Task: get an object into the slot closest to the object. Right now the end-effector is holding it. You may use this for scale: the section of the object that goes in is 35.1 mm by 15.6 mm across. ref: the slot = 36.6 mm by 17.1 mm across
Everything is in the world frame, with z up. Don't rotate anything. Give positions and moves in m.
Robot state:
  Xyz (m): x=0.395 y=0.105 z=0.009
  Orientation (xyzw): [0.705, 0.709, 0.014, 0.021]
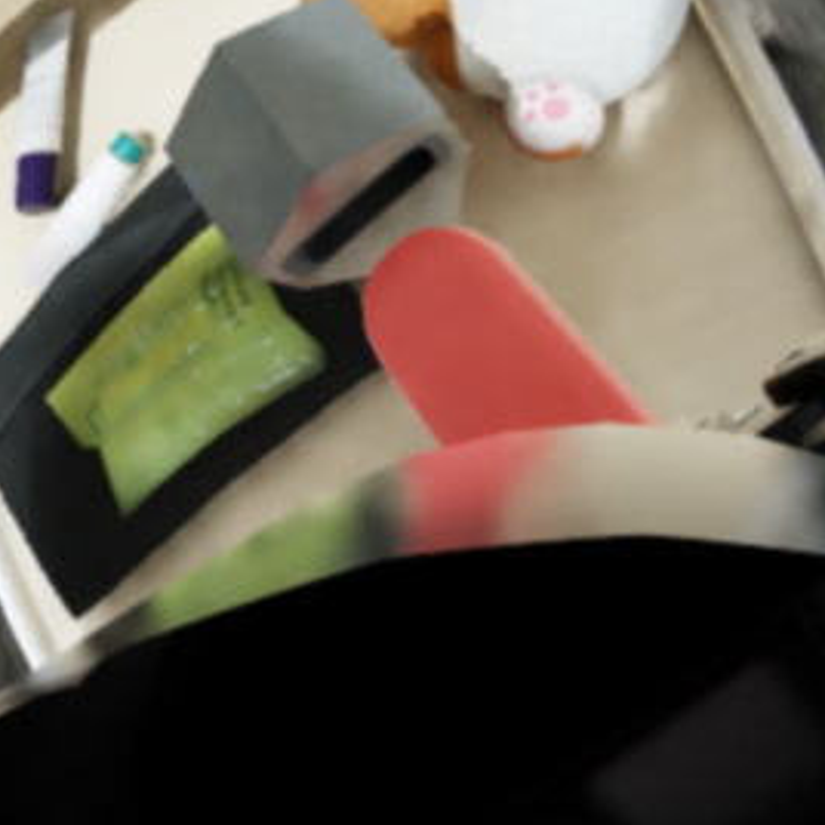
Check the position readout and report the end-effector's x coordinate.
0.395
